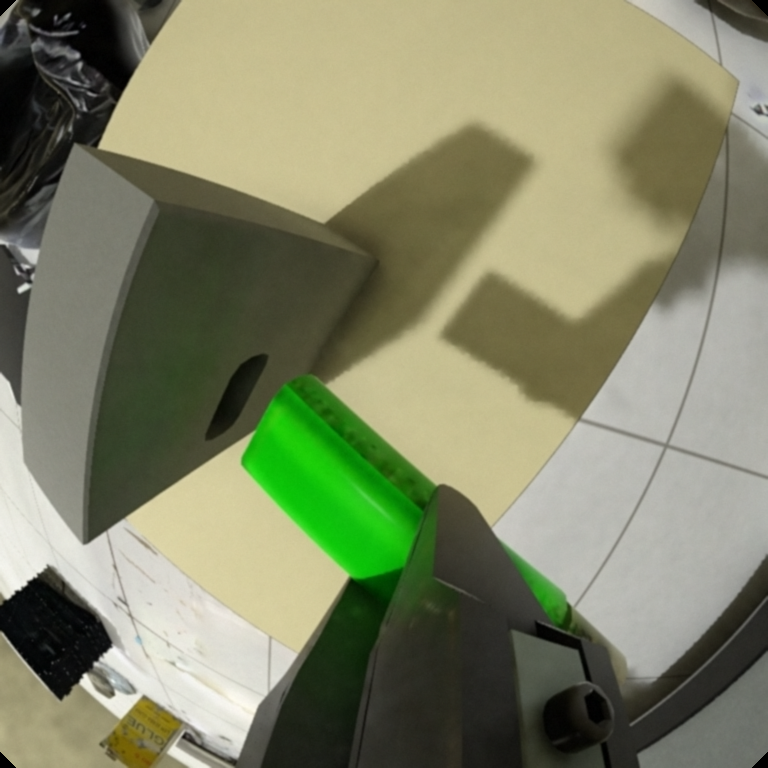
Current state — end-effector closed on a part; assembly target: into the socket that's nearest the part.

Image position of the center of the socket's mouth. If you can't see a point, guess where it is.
(235, 398)
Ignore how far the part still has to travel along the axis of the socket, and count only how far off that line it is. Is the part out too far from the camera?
No
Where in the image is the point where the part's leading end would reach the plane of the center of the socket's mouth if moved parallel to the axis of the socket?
(224, 377)
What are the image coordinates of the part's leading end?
(276, 421)
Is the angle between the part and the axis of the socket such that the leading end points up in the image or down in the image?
up
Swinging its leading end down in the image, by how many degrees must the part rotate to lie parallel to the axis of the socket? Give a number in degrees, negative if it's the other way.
6
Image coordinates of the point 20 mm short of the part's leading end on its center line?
(352, 495)
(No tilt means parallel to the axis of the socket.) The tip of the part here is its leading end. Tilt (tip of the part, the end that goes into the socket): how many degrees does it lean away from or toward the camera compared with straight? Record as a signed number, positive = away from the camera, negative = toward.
8°
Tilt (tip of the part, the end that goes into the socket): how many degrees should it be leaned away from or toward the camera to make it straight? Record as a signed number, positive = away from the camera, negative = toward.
-8°
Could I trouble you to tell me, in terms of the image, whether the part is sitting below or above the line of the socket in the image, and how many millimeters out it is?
Above, 2 mm
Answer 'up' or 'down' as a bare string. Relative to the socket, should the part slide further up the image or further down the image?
down
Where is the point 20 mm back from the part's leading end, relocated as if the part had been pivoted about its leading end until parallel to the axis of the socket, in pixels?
(360, 486)
